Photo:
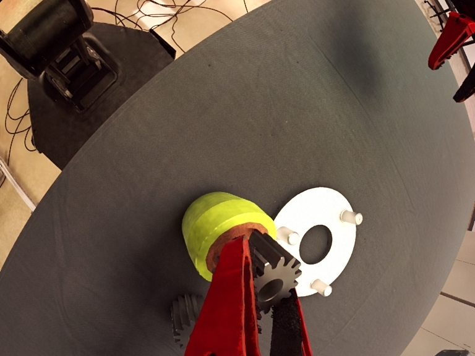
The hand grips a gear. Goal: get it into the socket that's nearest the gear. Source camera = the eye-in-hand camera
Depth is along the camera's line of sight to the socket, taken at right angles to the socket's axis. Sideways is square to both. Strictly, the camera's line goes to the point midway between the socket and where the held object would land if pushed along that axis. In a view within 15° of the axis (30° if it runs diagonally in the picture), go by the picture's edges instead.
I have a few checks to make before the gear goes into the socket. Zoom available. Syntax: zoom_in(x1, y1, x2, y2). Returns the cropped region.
zoom_in(140, 140, 340, 340)
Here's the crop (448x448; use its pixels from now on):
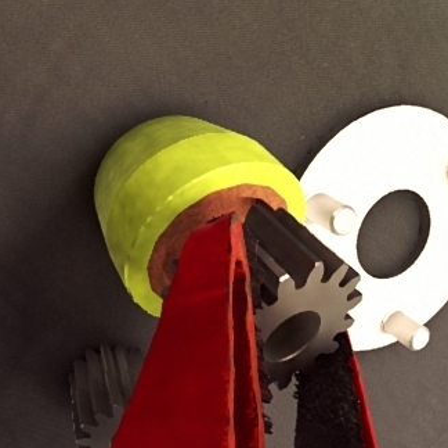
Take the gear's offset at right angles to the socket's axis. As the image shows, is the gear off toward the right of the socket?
No
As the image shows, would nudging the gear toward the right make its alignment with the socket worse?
No
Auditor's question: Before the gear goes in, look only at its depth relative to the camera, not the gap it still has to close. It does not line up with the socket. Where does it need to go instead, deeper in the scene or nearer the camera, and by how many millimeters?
Deeper in the scene, 24.6 mm
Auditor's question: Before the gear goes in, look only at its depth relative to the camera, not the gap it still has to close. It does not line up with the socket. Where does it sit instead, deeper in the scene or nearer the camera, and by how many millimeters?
Nearer the camera, 24.6 mm
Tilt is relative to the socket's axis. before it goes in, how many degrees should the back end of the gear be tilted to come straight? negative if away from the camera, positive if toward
-4.9°
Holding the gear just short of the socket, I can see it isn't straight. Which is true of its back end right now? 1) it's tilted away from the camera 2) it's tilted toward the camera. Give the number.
2
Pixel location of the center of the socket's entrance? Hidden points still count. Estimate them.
(222, 250)
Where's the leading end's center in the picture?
(237, 273)
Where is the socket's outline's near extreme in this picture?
(196, 214)
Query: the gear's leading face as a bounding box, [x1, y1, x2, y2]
[160, 203, 303, 333]
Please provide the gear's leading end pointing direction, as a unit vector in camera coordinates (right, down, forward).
[-0.47, -0.32, 0.83]
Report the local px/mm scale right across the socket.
3.0
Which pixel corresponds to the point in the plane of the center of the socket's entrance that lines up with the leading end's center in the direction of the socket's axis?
(190, 210)
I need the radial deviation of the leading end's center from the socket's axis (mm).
24.6 mm
